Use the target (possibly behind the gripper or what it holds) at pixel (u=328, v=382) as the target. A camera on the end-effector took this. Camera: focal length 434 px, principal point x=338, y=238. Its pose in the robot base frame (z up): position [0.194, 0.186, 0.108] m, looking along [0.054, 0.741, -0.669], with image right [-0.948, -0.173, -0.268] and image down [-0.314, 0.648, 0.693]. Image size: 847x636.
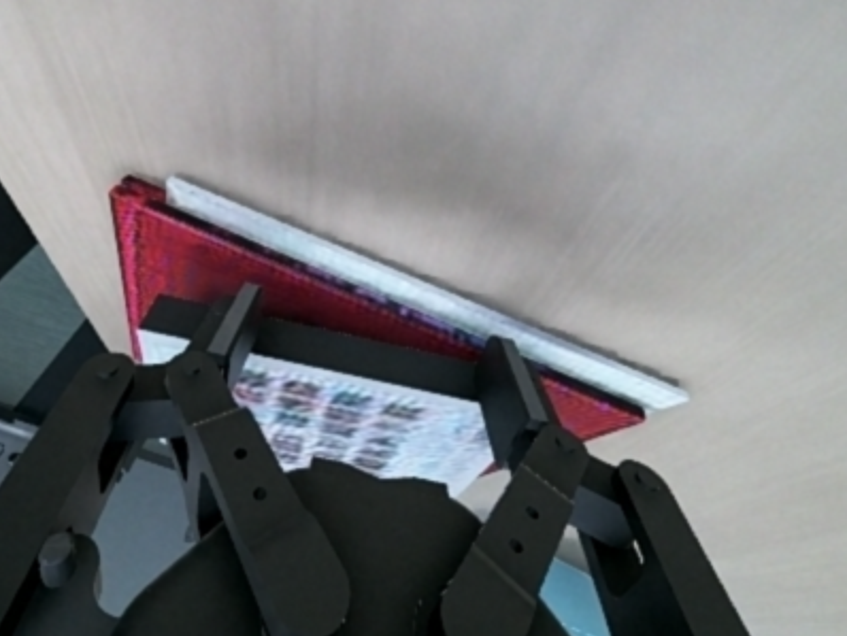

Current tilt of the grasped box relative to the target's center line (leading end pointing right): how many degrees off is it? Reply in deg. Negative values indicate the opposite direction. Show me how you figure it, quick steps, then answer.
Leading end at x=325, y=396
10 mm back along its center line: x=322, y=417
If it were straight, that would be at x=318, y=418
The difference has a component of 2.8 px right
At about 2.28 px/mm, that's 2.8 / 2.28 = 1.2 mm
Its back end leans asin(1.2 / 10) = 7° that way, so its leading end points left
Answer: -7
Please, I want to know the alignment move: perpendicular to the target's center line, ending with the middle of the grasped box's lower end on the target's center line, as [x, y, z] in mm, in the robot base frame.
[-0.1, 18.3, 0.0]
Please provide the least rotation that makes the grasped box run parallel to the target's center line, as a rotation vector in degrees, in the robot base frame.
[-6, 7, 0]
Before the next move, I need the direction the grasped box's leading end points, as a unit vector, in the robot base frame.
[0.12, 0.11, -0.99]
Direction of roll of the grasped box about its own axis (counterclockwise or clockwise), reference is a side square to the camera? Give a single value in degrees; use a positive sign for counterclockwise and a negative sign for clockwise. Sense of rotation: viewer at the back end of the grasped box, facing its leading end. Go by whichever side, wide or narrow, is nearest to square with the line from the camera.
-4
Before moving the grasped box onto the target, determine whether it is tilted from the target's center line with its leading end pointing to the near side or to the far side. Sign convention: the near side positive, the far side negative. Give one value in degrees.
-6
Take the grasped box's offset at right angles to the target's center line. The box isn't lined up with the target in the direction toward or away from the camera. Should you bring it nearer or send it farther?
Farther
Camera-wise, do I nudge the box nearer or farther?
farther
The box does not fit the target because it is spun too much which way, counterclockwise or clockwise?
counterclockwise
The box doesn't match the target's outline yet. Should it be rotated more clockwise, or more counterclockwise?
It should be rotated more clockwise.
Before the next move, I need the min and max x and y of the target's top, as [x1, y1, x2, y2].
[105, 190, 650, 490]
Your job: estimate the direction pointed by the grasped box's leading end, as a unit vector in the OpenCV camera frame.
[0.13, -0.65, 0.75]
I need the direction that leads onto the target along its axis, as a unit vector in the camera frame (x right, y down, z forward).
[0.27, -0.69, 0.67]
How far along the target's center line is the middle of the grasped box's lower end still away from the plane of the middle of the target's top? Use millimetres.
15.0 mm
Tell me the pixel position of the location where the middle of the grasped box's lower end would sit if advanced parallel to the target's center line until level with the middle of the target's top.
x=334, y=367
